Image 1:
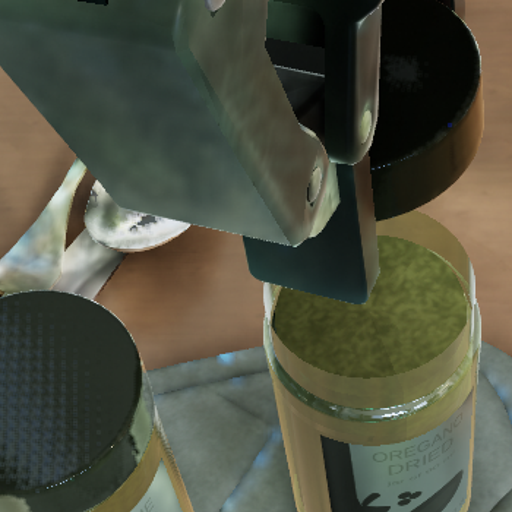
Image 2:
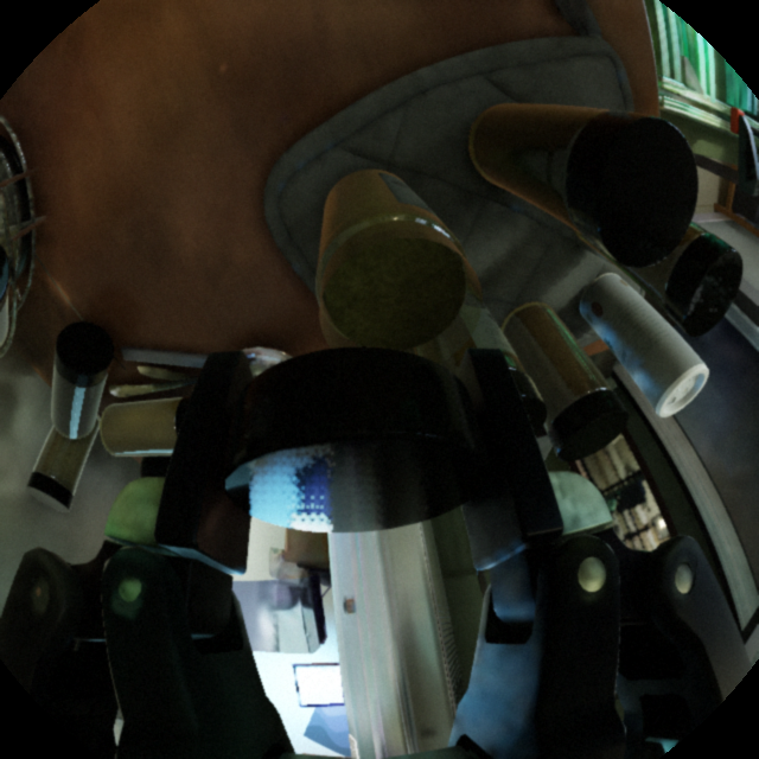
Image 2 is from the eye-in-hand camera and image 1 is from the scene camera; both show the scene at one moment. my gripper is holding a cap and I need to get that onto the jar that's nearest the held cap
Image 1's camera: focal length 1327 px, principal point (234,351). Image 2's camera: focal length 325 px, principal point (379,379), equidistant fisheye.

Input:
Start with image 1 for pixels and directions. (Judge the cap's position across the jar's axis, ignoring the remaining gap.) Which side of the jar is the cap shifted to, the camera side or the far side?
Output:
The far side, 14 mm.
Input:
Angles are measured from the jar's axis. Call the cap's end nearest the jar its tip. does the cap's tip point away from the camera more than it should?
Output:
no
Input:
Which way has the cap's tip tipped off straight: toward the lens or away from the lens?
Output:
Toward the lens, by 2.0°.
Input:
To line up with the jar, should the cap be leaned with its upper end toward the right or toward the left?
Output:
Its upper end should be leaned toward the right.
